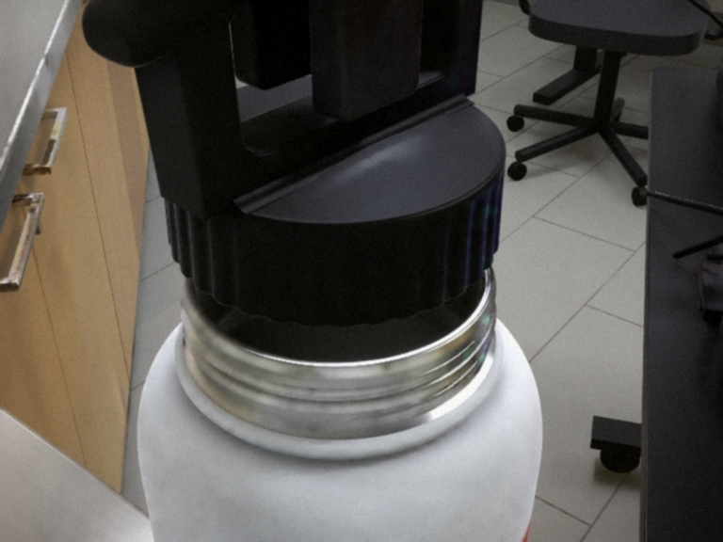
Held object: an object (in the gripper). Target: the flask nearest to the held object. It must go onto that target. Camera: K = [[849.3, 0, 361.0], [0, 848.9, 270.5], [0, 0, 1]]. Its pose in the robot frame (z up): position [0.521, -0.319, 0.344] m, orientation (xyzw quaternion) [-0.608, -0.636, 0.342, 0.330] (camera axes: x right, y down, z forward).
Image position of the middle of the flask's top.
(339, 269)

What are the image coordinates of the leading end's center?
(334, 230)

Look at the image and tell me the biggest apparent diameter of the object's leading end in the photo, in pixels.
327

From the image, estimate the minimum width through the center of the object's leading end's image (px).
176

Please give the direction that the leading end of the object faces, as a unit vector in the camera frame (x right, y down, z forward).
[-0.02, 0.82, 0.57]

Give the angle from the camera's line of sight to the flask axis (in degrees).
56.8

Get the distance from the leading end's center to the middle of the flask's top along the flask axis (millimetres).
2.0

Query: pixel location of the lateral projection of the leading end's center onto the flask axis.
(338, 261)

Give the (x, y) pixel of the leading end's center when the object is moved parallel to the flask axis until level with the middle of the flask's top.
(334, 238)

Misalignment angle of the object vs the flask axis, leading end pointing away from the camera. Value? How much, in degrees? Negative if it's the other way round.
1.4

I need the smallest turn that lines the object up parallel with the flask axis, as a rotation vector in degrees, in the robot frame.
[1, -1, 0]

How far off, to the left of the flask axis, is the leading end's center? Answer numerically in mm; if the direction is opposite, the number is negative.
0.8

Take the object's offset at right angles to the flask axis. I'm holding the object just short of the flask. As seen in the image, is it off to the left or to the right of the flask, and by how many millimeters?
To the left, 0.8 mm

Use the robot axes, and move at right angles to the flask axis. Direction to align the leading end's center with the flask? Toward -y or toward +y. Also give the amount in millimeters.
1.7 mm +y

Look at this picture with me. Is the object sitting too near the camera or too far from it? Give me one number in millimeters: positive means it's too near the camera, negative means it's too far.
-12.0 mm

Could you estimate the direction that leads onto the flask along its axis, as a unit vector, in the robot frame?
[0.00, 0.00, -1.00]

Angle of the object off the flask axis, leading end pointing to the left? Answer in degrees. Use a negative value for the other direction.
0.8

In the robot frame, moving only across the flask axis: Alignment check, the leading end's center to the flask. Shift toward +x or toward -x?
+x
